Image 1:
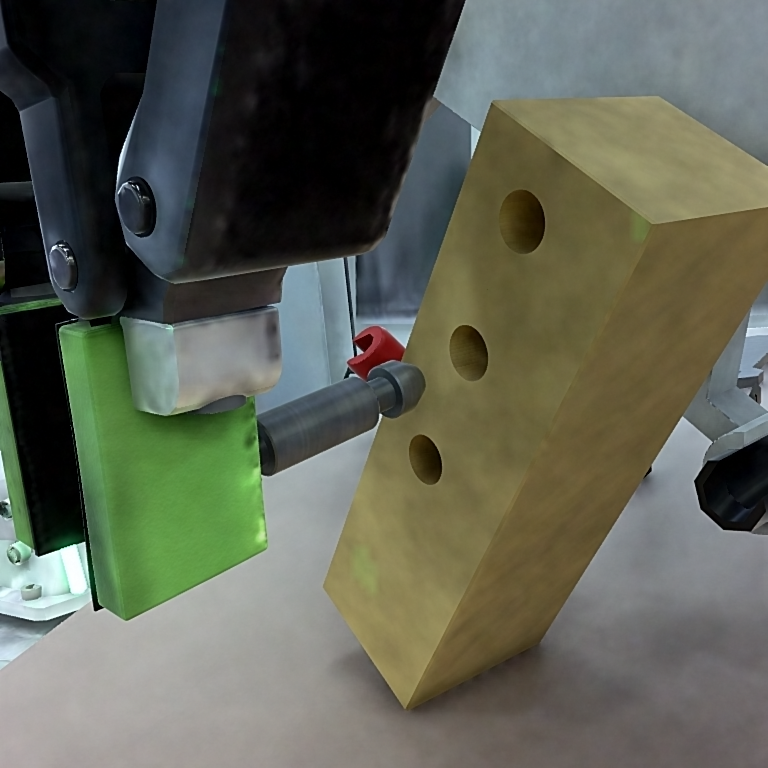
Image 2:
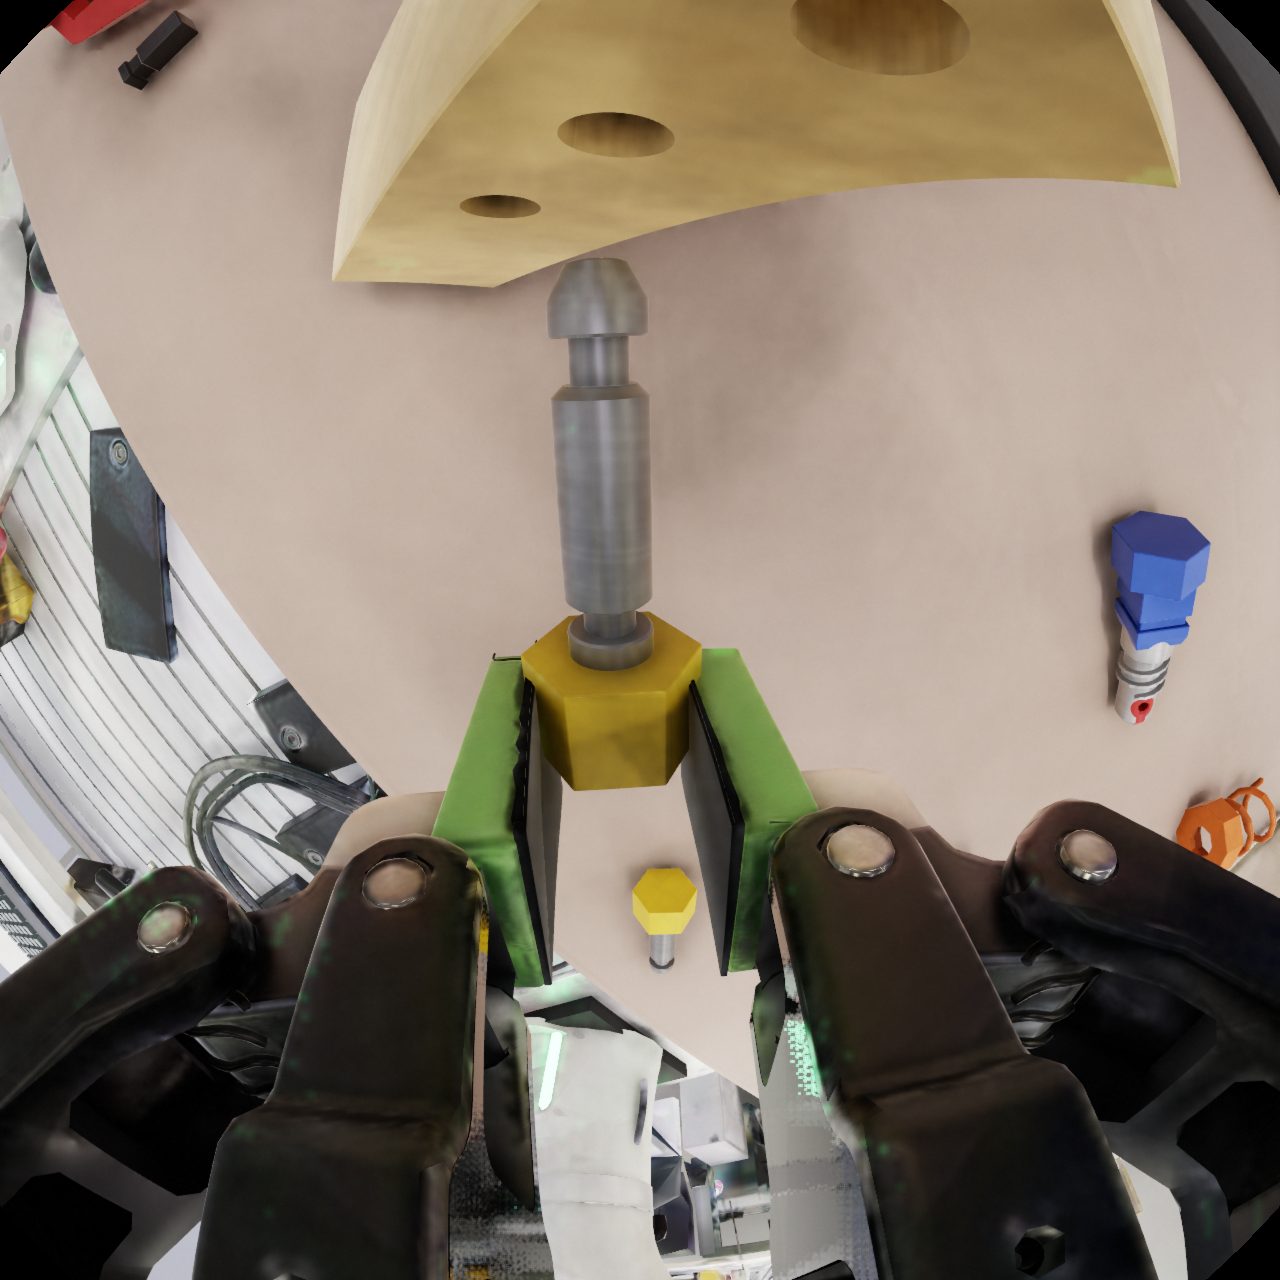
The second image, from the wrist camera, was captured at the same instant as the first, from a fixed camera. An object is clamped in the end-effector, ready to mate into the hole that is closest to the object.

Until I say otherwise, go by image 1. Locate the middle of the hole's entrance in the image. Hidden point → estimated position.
(468, 353)

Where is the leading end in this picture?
(414, 379)

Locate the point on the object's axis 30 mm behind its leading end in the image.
(287, 434)

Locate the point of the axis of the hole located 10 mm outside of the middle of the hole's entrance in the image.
(428, 362)

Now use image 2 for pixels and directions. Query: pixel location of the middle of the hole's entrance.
(615, 136)

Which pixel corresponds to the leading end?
(595, 261)

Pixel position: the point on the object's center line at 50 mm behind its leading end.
(614, 696)

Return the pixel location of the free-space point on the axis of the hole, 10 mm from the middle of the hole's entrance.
(606, 227)

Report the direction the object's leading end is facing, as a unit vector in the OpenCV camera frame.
[-0.02, -0.87, -0.49]

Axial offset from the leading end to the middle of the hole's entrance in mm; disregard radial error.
13 mm

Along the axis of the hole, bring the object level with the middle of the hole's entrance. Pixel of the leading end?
(607, 146)

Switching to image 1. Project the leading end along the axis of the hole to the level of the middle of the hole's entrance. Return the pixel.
(466, 366)

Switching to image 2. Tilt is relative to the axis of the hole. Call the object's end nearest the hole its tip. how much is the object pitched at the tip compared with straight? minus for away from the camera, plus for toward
+5°

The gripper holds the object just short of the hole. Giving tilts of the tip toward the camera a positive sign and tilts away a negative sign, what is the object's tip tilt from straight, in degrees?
+5°

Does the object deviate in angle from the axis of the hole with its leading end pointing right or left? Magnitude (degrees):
left, 6 degrees

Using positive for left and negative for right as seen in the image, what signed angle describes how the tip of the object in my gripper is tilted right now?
6°

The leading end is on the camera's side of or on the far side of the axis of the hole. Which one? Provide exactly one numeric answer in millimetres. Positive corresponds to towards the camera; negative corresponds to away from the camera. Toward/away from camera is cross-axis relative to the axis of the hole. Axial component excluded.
-3

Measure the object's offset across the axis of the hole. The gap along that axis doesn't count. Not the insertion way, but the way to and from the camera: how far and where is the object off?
3 mm too far from the camera
